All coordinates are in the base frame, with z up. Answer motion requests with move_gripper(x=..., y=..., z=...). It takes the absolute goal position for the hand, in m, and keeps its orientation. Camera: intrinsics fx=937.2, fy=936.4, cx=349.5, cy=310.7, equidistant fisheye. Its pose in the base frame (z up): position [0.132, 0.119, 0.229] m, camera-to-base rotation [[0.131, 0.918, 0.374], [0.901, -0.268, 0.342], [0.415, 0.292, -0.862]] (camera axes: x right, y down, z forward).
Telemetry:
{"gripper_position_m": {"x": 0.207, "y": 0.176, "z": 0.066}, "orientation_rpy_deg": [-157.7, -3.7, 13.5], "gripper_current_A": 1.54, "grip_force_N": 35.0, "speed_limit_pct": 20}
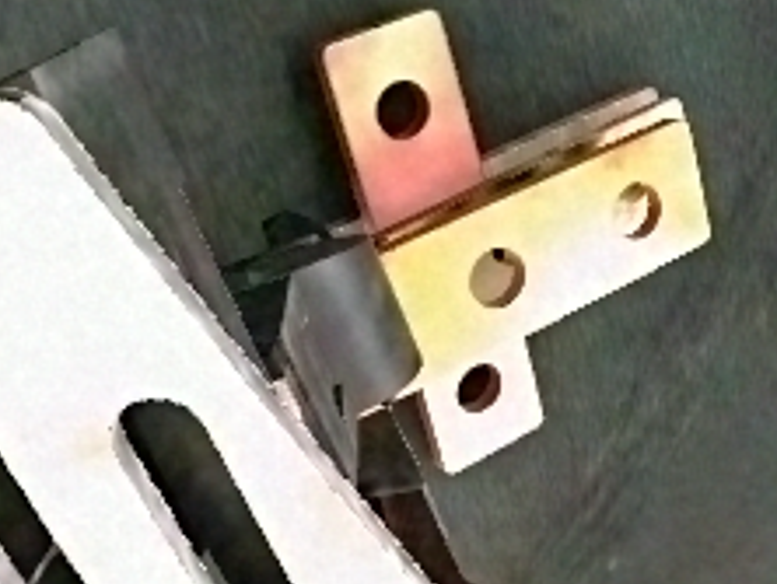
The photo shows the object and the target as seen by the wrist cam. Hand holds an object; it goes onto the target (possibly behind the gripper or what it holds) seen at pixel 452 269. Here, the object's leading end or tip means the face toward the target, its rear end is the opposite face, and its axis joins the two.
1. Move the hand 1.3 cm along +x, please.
move_gripper(x=0.220, y=0.176, z=0.066)
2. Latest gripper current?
1.54 A
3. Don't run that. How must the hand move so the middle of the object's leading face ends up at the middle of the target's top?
move_gripper(x=0.211, y=0.177, z=0.051)
